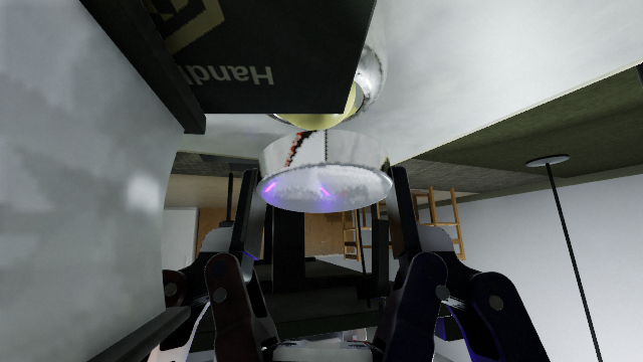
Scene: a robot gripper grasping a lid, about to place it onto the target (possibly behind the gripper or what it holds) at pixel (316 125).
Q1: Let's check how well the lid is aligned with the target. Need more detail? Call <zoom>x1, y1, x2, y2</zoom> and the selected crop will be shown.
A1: <zoom>240, 40, 440, 240</zoom>
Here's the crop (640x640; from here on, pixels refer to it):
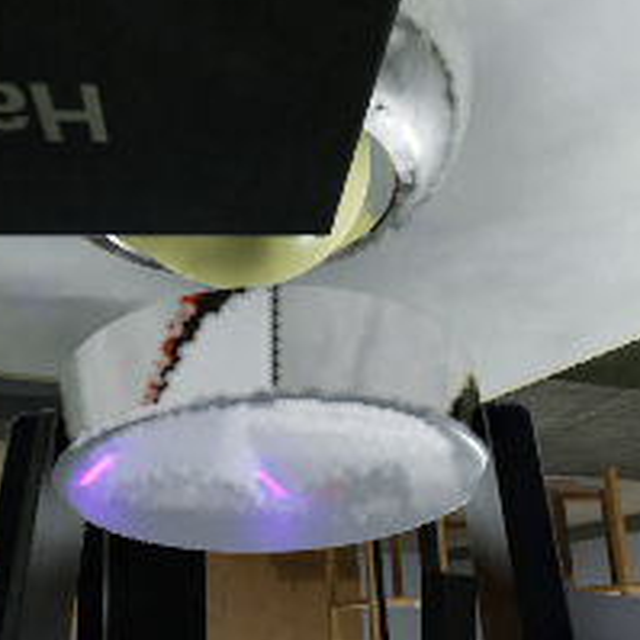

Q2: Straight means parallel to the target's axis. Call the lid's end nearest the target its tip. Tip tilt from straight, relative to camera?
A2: 10° away from the camera.

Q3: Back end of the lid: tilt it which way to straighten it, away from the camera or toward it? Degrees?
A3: Away from the camera, 10°

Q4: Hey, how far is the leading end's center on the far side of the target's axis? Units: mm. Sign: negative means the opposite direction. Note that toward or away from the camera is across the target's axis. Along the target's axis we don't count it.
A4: +3.6

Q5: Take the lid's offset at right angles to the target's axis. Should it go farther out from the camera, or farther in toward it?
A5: Farther in toward the camera, 3.6 mm.

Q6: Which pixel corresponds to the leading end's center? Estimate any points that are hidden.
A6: (268, 405)

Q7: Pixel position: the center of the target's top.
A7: (242, 272)

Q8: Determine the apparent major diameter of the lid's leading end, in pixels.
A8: 414

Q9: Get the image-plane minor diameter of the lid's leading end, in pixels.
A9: 192

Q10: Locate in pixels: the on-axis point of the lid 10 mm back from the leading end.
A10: (270, 465)

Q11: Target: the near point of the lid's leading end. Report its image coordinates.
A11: (267, 285)

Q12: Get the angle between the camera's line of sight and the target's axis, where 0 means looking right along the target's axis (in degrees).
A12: 63

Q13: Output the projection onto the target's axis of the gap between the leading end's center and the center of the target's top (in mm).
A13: 21.1

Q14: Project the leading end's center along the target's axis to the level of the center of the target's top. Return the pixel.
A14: (263, 281)

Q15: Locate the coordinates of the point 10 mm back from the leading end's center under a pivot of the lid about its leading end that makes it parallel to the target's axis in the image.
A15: (270, 468)
